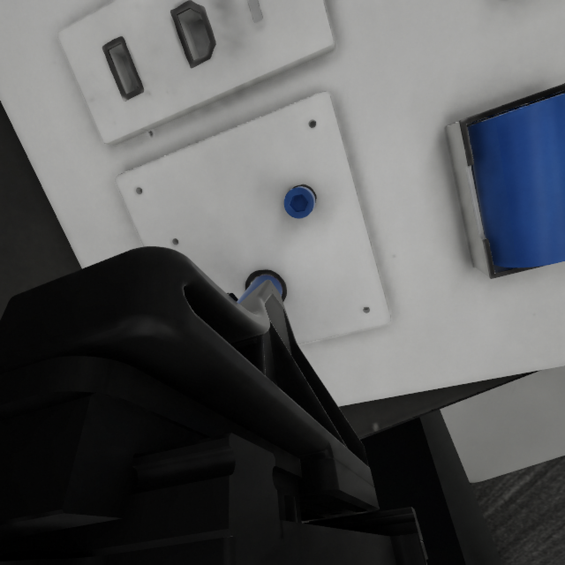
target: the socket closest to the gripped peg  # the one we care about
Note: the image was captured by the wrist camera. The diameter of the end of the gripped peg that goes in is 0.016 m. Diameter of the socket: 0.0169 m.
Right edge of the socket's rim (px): (282,291)
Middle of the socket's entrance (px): (265,290)
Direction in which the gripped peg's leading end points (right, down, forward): [0.15, -0.28, 0.95]
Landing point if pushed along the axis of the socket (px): (268,287)
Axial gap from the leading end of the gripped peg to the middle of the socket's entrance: 4.2 mm
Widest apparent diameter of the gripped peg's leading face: 32 px
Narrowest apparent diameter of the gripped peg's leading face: 30 px
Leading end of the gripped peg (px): (266,290)

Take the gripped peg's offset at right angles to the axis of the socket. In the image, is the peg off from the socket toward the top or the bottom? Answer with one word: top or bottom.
top

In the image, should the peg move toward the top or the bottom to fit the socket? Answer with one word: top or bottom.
bottom
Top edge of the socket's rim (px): (265,274)
